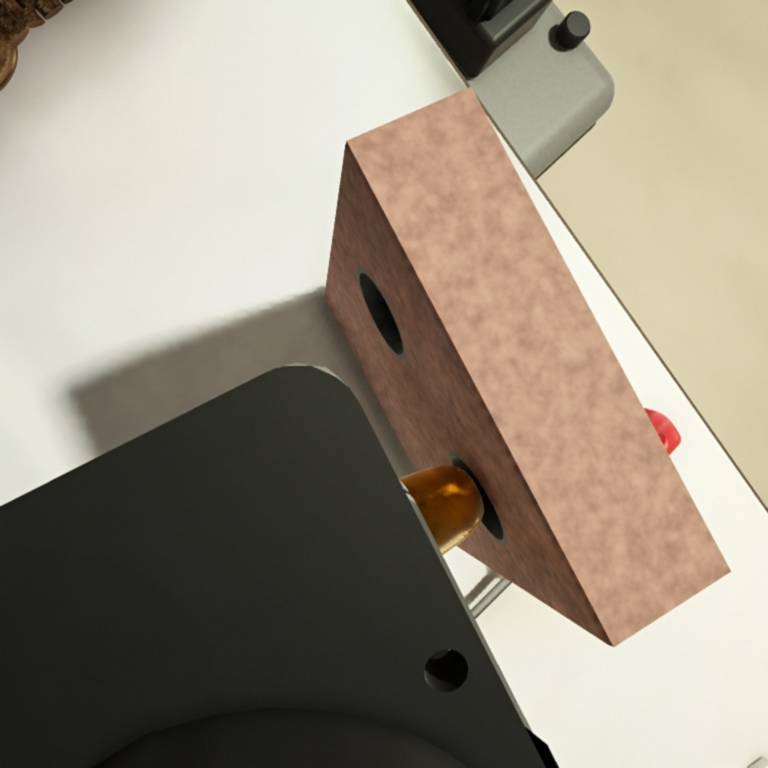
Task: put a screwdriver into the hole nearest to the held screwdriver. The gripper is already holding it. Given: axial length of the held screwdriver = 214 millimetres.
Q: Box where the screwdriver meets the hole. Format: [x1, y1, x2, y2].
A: [360, 340, 590, 570]
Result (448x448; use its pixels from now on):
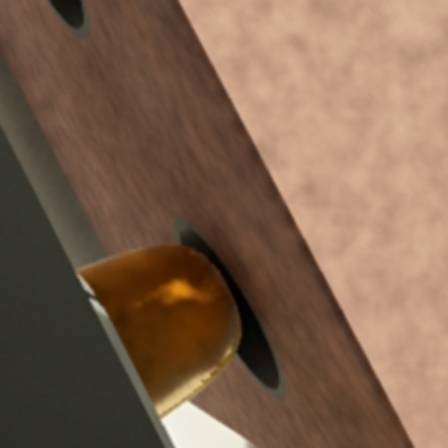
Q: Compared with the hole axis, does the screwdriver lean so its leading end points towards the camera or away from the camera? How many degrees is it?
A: Towards, 1°
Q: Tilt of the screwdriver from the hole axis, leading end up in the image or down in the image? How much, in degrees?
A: Down, 1°
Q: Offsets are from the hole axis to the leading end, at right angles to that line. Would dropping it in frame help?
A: Yes
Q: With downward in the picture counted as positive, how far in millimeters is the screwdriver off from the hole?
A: -2.6 mm
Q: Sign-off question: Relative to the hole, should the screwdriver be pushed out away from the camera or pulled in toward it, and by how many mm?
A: Out away from the camera, 7.7 mm
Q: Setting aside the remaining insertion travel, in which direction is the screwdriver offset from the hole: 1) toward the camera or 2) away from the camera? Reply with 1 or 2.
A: 1
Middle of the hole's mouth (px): [227, 307]
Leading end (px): [223, 287]
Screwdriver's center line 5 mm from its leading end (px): [191, 304]
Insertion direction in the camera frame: [0.88, -0.45, 0.17]
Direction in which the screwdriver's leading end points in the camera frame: [0.88, -0.44, 0.14]
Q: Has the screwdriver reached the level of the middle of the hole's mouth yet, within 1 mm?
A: Yes
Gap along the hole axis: 0.8 mm
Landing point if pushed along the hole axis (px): [228, 284]
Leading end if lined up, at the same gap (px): [223, 309]
